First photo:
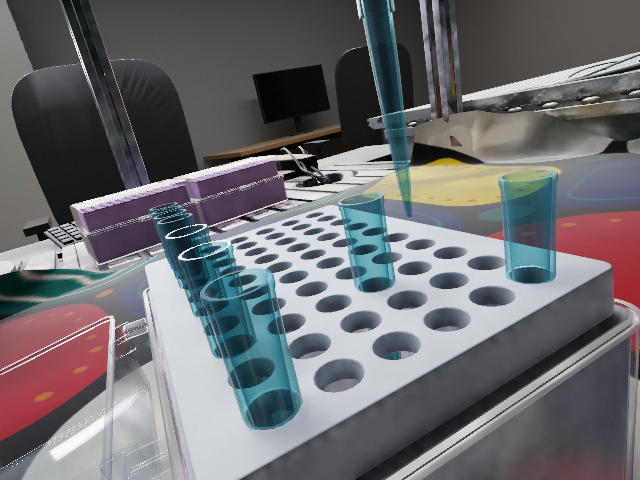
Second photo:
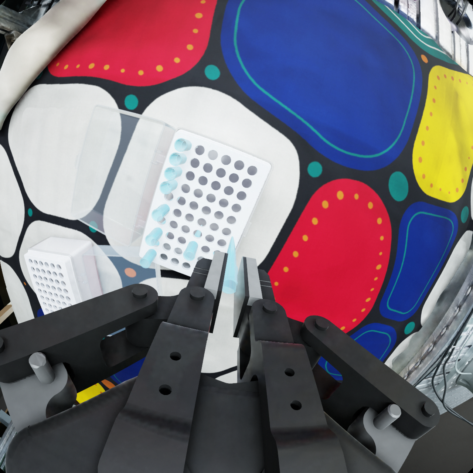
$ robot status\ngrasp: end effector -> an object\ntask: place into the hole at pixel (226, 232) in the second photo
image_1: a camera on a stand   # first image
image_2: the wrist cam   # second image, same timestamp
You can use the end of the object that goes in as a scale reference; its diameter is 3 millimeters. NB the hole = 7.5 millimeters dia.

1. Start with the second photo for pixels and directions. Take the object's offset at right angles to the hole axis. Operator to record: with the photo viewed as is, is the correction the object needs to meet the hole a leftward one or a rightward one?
Leftward

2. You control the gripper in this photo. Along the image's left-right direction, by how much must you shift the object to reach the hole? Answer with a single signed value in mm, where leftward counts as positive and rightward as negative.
+5.1 mm

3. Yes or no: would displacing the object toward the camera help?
Yes
